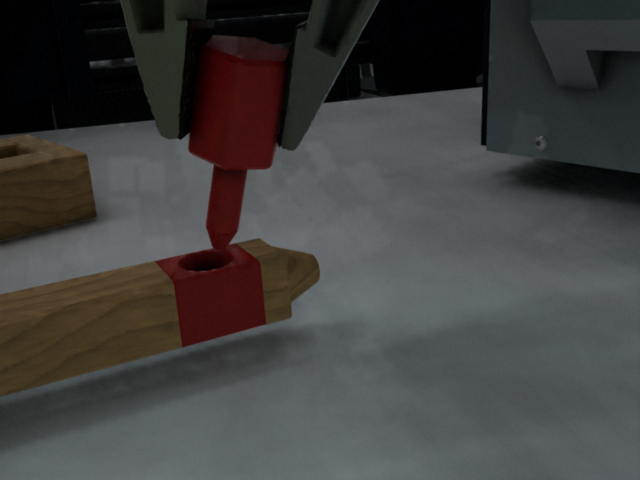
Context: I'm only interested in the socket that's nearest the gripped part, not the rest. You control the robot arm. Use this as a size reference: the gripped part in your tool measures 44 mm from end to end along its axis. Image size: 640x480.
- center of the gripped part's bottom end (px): (219, 247)
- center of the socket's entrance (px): (205, 260)
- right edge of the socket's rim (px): (231, 257)
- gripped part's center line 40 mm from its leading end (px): (245, 68)
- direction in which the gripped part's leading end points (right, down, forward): [-0.19, 0.87, 0.46]
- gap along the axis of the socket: 5.0 mm
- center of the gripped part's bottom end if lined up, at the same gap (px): (203, 239)
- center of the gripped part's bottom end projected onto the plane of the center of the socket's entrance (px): (221, 268)
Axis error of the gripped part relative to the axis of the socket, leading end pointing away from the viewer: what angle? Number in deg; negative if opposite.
11
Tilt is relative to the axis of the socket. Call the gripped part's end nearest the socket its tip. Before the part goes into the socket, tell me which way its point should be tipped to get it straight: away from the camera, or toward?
Toward
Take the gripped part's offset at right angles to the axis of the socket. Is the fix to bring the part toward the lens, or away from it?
Away from the lens, 6.2 mm.
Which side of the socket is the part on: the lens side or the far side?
the lens side
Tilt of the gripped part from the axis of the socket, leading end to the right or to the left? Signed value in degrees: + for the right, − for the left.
-12
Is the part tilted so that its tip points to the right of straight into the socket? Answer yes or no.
no
